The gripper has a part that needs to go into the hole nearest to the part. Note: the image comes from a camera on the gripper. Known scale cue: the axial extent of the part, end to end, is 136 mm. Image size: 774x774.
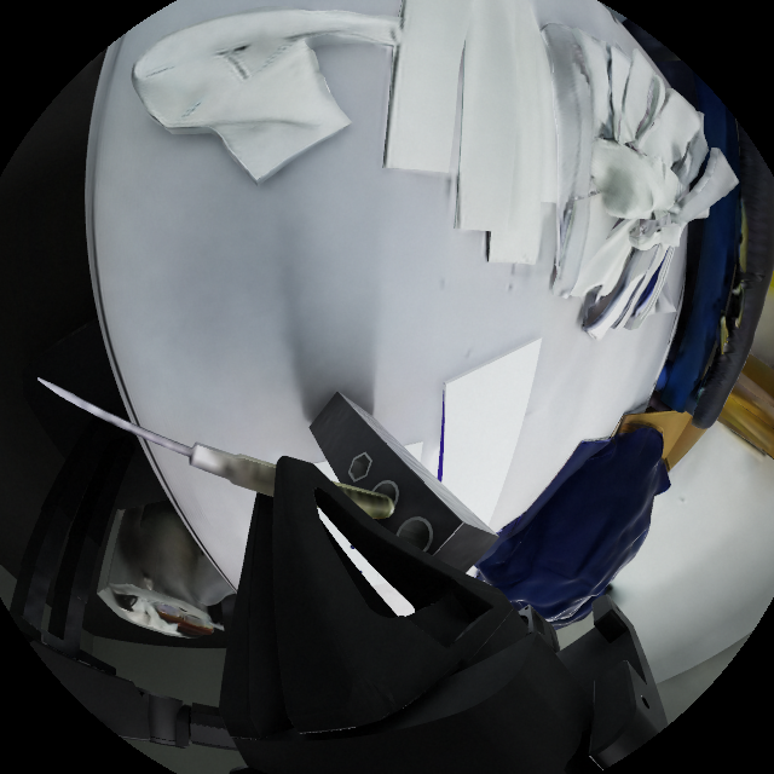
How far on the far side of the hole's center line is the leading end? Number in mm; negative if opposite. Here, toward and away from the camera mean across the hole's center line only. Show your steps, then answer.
Leading end at [388, 508], hole at [383, 498]
Gap along the axis ≈ 1.1 mm
Pushed straight in, it lands at [389, 508]
Its miss has a component of 10.6 px toward the camera
Scale that way ≈ 1.58 px/mm
Offset = 10.6 / 1.58 = 6.7 mm
So: -6.7
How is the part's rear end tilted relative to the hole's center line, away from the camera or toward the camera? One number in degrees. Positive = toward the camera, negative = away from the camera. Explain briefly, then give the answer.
If it were straight, the part would be seen about 43° from end-on
It's seen about 39° from end-on
Its rear end leans 43 - 39 = 4° toward the camera, so its leading end points away from the camera
So: 4
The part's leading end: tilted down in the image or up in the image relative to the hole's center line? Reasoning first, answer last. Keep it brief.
Leading end at [388, 508]
50 mm back along its center line: [295, 486]
If it were straight, that would be at [297, 466]
The difference has a component of 18.5 px down in the image
At about 2.86 px/mm, that's 18.5 / 2.86 = 6.5 mm
Its rear end leans asin(6.5 / 50) = 7° that way, so its leading end points up in the image
So: up
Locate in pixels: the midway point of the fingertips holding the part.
[286, 472]
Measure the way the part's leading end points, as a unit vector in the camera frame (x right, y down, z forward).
[0.63, 0.41, 0.66]
